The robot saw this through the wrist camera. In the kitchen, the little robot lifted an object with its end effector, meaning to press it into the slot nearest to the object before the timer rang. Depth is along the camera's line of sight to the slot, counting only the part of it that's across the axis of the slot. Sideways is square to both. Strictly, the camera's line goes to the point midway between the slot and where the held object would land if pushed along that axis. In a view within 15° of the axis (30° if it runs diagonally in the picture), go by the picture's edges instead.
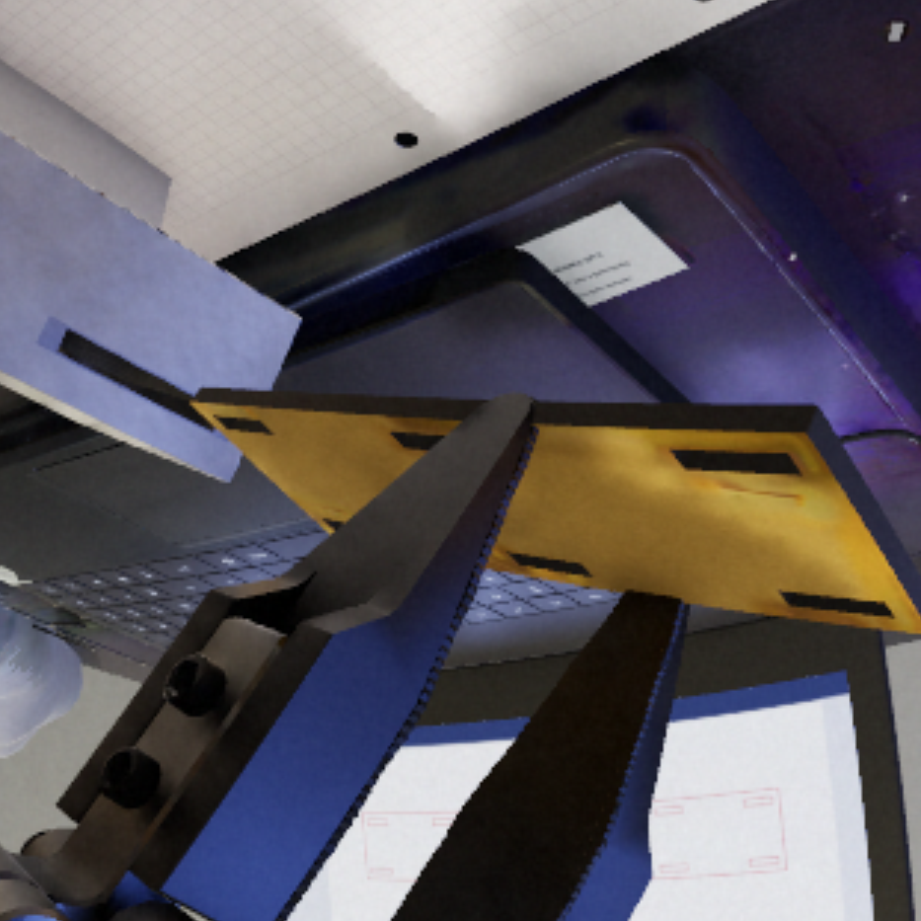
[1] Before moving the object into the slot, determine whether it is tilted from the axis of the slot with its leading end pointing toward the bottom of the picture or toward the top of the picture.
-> Down

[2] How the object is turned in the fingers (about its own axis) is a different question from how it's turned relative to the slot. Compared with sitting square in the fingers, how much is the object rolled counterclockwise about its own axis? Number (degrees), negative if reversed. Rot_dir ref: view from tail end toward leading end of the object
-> -1

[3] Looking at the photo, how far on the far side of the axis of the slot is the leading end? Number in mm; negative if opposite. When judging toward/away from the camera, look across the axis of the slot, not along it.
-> 5

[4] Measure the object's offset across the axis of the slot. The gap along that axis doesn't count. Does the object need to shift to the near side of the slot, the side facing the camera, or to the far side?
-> near

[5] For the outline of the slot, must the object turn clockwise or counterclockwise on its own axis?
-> Counterclockwise

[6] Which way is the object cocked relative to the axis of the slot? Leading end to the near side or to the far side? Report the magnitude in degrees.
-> 5 degrees to the far side

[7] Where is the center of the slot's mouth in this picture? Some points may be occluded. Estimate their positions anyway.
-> (143, 383)

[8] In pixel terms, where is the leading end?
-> (268, 465)

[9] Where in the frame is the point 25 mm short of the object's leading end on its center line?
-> (366, 479)

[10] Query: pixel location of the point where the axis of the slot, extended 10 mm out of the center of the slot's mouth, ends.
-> (172, 391)

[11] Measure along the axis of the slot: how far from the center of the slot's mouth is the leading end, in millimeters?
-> 35 mm

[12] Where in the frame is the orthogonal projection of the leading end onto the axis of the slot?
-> (255, 416)

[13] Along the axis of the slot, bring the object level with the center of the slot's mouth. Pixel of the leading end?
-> (156, 426)
